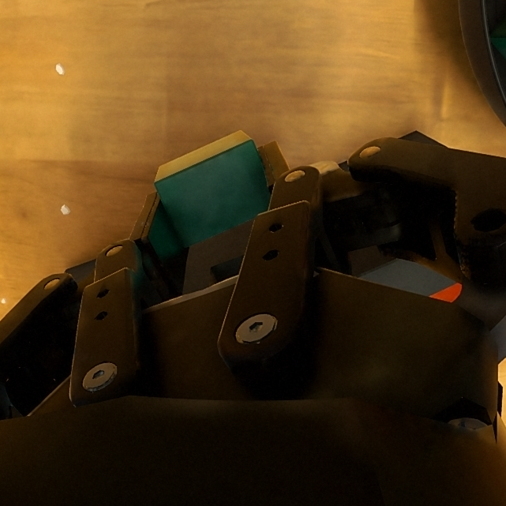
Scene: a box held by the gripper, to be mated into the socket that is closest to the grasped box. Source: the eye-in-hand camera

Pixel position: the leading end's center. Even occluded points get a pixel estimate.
x=228, y=215
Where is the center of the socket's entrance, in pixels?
x=253, y=270
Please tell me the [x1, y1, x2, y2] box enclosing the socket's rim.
[206, 235, 305, 310]
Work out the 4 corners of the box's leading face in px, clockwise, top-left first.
x=184, y=222, x=266, y=185, x=281, y=206, x=183, y=249
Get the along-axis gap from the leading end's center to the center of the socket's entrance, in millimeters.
24.2 mm
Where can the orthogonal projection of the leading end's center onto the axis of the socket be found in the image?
x=228, y=214
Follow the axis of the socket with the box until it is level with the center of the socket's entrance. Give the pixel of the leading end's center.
x=254, y=271
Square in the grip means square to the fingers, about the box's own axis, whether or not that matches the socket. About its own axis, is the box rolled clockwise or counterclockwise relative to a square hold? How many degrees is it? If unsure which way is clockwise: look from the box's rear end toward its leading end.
counterclockwise, 7.3°
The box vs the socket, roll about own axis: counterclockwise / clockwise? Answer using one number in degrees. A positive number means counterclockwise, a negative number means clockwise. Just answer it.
6.6
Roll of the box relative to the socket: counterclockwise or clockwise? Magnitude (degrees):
counterclockwise, 6.6°
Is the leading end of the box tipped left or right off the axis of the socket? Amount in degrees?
right, 0.3°
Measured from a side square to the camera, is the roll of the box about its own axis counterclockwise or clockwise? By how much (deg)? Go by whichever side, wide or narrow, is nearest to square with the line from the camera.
clockwise, 2.4°
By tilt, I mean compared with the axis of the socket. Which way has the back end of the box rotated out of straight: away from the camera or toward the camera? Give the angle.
Away from the camera, 2.8°
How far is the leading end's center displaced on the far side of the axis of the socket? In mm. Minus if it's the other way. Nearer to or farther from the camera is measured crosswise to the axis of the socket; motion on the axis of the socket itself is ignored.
-1.0
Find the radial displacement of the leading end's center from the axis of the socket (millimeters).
1.0 mm
